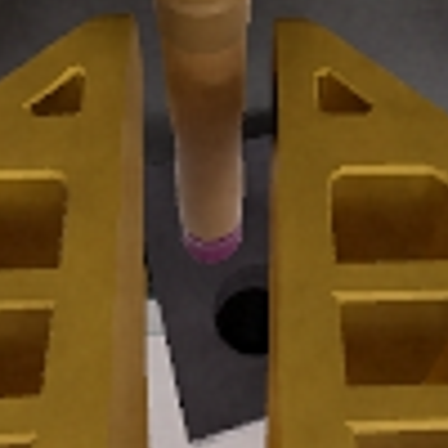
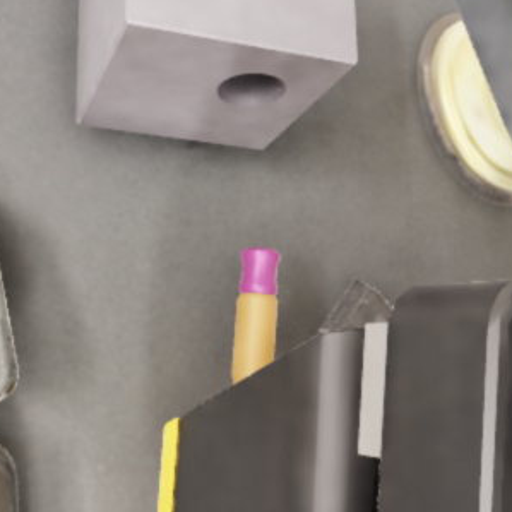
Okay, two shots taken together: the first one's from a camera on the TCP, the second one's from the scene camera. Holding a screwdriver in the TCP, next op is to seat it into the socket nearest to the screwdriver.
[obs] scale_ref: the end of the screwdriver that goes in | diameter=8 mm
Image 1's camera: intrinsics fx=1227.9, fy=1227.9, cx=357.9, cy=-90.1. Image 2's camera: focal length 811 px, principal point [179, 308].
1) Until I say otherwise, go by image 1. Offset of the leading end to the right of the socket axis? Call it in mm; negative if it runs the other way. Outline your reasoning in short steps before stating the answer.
Leading end at [211, 235], socket at [256, 309]
Gap along the axis ≈ 30.0 mm
Pushed straight in, it lands at [214, 268]
Its miss has a component of 44.3 px left
Scale that way ≈ 6.43 px/mm
Offset = 44.3 / 6.43 = 6.9 mm
=> -6.9

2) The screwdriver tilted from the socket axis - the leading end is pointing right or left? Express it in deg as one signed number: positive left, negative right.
0

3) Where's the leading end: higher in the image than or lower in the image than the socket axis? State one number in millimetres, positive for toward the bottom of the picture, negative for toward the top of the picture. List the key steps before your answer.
Leading end at [211, 235], socket at [256, 309]
Gap along the axis ≈ 30.0 mm
Pushed straight in, it lands at [214, 268]
Its miss has a component of 41.0 px toward the top of the picture
Scale that way ≈ 6.65 px/mm
Offset = 41.0 / 6.65 = 6.2 mm
=> -6.2

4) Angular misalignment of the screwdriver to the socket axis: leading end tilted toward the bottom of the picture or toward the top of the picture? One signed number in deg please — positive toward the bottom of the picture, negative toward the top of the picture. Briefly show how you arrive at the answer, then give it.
Leading end at [211, 235]
50 mm back along its center line: [205, 74]
If it were straight, that would be at [205, 146]
The difference has a component of 73.9 px toward the top of the picture
At about 9.86 px/mm, that's 73.9 / 9.86 = 7.5 mm
Its rear end leans asin(7.5 / 50) = 9° that way, so its leading end points toward the bottom of the picture
=> 9

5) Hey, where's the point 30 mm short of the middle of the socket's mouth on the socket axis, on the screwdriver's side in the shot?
[261, 283]

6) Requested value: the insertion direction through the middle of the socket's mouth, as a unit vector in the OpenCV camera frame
[-0.10, 0.41, 0.91]

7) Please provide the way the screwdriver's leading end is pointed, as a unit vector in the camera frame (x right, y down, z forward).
[-0.09, 0.54, 0.83]

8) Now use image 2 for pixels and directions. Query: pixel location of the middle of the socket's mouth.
[251, 90]

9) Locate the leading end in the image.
[261, 250]

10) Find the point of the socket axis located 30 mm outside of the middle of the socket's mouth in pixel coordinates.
[254, 236]

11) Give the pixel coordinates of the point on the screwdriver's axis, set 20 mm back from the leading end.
[253, 350]

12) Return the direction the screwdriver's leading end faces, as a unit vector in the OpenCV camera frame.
[0.08, -0.99, 0.08]

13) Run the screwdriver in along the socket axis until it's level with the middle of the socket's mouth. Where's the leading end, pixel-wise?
[257, 110]
